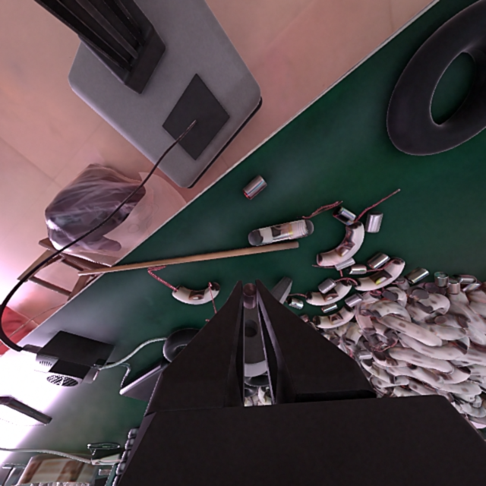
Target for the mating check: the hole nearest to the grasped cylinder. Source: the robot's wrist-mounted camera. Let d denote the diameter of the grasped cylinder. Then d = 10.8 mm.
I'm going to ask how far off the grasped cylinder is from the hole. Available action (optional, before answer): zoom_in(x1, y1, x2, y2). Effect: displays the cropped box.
zoom_in(200, 250, 300, 350)
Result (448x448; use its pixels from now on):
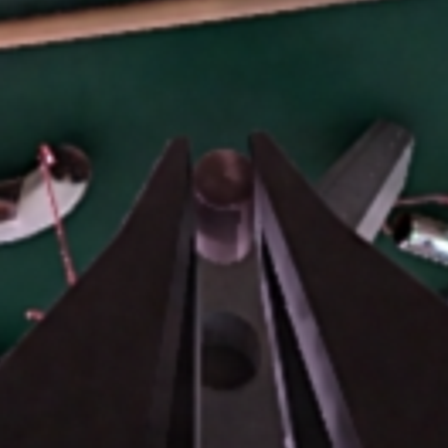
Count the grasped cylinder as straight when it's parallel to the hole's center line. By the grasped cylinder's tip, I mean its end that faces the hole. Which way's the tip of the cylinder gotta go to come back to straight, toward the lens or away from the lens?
Toward
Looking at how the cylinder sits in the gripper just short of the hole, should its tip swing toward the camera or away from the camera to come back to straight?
Its tip should swing 10° toward the camera.
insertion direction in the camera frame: [0.00, 0.87, 0.49]
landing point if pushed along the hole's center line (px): [219, 323]
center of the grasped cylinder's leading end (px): [222, 234]
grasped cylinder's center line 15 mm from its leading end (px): [224, 188]
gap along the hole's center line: 26.2 mm
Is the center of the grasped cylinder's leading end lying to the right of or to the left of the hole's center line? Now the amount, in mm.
left, 0.6 mm
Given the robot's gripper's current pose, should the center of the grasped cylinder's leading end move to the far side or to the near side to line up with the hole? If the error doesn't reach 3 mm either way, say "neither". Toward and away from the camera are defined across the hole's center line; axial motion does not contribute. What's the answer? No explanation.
near side
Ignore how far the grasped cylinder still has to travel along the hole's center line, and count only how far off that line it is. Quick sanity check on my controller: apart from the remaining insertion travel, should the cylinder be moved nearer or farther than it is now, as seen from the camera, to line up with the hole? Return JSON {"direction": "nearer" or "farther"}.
{"direction": "nearer"}
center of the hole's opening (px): [221, 349]
